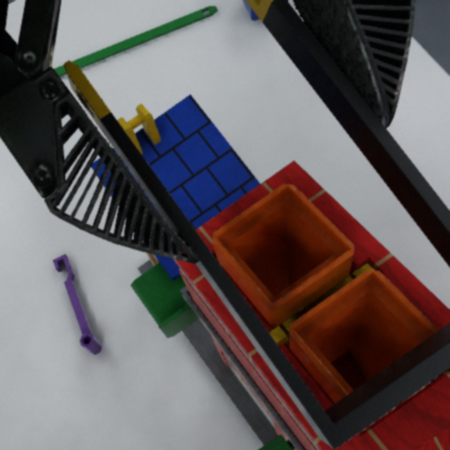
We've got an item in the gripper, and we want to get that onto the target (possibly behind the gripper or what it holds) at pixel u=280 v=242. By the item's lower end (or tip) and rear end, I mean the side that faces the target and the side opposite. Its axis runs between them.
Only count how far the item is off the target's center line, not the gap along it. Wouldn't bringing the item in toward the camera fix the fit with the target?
Yes
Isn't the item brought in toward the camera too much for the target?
No
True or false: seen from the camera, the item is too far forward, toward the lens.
False
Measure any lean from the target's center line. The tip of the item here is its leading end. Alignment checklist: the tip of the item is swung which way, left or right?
left
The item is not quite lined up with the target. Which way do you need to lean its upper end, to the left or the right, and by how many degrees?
To the left, 14.5°
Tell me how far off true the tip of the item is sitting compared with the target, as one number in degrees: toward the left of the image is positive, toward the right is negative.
14.5°
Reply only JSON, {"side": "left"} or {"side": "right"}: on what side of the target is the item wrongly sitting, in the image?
{"side": "left"}
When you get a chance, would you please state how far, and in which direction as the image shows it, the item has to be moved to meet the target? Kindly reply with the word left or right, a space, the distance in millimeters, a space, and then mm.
right 1.1 mm
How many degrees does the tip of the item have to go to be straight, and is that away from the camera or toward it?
18.4°, toward the camera
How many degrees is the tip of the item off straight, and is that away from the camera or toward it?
18.4°, away from the camera
